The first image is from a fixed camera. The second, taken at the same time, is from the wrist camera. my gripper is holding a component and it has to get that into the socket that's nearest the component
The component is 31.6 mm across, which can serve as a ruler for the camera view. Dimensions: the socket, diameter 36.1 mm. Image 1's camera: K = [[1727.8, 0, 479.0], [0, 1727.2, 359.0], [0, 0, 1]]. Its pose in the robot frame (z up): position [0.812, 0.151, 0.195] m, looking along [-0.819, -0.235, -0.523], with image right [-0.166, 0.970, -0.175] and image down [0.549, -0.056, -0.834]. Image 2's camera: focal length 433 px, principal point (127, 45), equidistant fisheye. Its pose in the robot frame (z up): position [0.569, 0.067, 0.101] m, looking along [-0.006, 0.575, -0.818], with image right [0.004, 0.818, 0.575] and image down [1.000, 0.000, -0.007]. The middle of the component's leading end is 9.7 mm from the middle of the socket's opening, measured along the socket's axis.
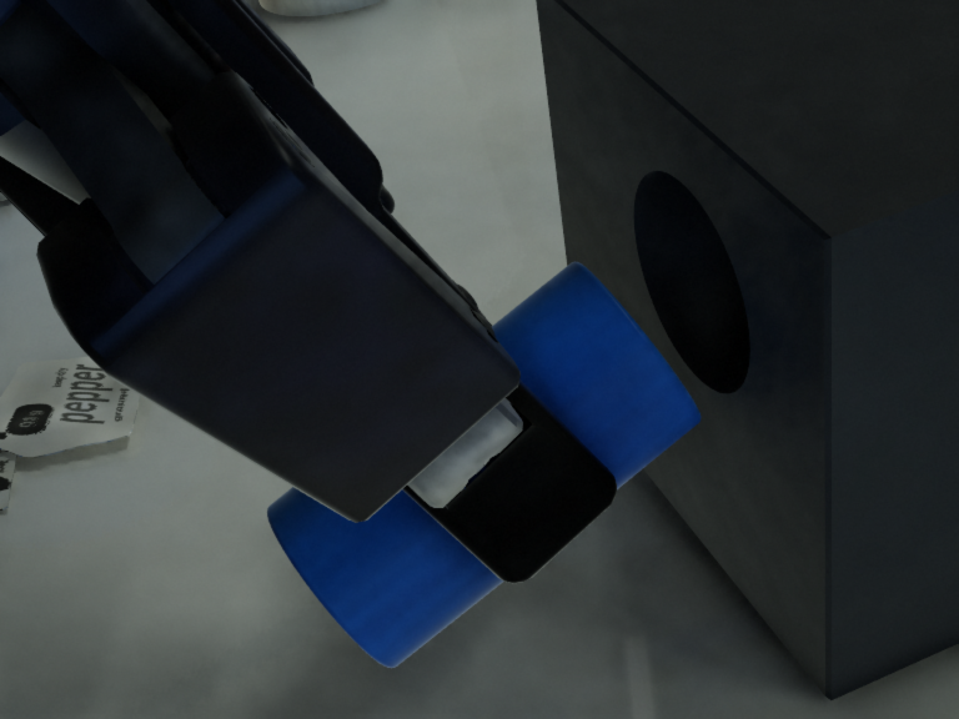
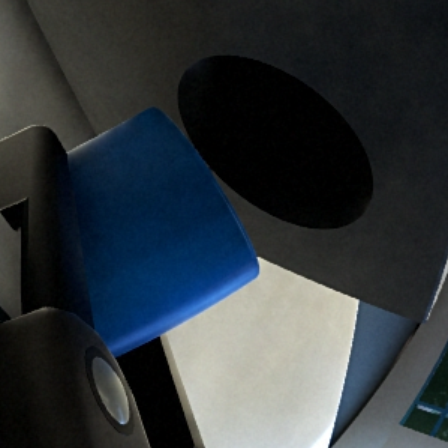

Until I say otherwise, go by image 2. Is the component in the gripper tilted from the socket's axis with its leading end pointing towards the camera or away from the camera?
Towards
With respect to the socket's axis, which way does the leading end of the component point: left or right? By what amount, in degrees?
17 degrees right
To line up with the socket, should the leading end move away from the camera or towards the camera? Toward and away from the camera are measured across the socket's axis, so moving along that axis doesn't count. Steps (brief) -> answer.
Image 2: leading end at (205, 191), socket at (266, 152)
Image 1: leading end at (639, 338), socket at (689, 283)
Let g be the gap along the axis, d the offset away from image 2's camera, and s the offset to the right in image 2
s ≈ -3.5 mm
In image 2 it looks 10.6 mm out along the axis: 0.84 g + 0.54 d + 0.02 s = 10.6
In image 1 it looks 5.2 mm across the axis (down is positive): 0.98 d - 0.22 s = 5.2
Solving: g = 9.8 mm, d = 4.5 mm
Answer: Towards
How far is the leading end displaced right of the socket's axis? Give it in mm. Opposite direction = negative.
-3.5
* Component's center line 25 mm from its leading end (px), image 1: (510, 442)
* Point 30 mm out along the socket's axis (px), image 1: (509, 350)
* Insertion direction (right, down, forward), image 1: [0.91, -0.34, 0.24]
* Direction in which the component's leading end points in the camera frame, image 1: [0.78, -0.63, 0.00]
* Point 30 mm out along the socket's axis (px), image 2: (134, 300)
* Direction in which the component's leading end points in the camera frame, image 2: [0.87, -0.47, 0.14]
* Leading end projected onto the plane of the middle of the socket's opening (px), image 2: (240, 150)
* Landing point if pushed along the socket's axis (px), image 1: (695, 317)
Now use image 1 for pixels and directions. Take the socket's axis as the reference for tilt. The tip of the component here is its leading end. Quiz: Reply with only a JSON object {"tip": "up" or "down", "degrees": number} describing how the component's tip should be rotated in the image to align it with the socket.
{"tip": "down", "degrees": 18}
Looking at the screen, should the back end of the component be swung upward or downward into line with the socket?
upward
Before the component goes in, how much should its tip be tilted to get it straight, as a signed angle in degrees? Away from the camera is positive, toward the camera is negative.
+14°
